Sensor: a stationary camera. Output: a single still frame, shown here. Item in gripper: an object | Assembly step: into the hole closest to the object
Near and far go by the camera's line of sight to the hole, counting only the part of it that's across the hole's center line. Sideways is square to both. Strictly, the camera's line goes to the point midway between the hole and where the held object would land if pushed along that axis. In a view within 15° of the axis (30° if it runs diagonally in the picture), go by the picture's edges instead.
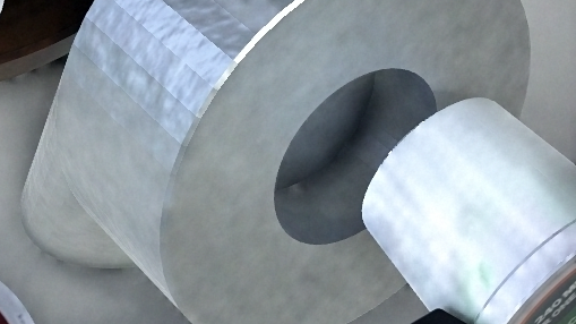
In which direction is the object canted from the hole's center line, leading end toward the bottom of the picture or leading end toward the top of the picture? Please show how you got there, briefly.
Leading end at [426, 161]
30 mm back along its center line: [526, 262]
If it were straight, that would be at [528, 243]
The difference has a component of 16.2 px toward the bottom of the picture
At about 5.25 px/mm, that's 16.2 / 5.25 = 3.1 mm
Its rear end leans asin(3.1 / 30) = 6° that way, so its leading end points toward the top of the picture
=> Up
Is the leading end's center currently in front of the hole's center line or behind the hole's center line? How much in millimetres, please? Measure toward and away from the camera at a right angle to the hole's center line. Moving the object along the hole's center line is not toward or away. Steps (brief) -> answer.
Leading end at [426, 161], hole at [357, 158]
Gap along the axis ≈ 8.5 mm
Pushed straight in, it lands at [400, 139]
Its miss has a component of 20.8 px away from the viewer
Scale that way ≈ 2.92 px/mm
Offset = 20.8 / 2.92 = 7.1 mm
=> 7.1 mm behind
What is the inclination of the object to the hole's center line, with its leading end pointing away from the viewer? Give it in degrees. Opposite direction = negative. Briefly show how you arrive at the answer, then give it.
If it were straight, the object would be seen about 55° from end-on
It's seen about 65° from end-on
Its rear end leans 65 - 55 = 10° away from the viewer, so its leading end points toward the viewer
=> -10
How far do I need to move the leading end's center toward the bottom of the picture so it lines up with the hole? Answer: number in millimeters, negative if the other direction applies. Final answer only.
8.5
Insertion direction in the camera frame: [-0.56, -0.51, 0.66]
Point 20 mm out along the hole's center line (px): [421, 212]
